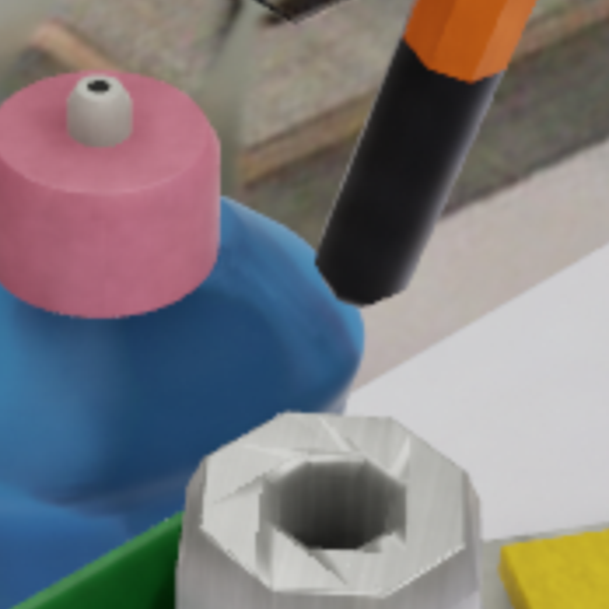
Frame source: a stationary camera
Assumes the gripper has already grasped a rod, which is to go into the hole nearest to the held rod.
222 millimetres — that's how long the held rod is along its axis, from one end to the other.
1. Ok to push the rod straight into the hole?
Not yet. Swing the rod's top 12° left and 15° farther from the camera, pivoting on its lower end. Move the rod 1 mm left and 1 mm farther from the camera. Then push it straight in.
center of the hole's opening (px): (333, 499)
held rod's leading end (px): (354, 285)
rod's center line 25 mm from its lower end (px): (446, 64)
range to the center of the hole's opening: 20.9 cm
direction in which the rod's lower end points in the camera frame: [-0.25, 0.56, 0.79]
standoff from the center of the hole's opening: 22 mm
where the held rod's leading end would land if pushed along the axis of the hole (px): (341, 505)
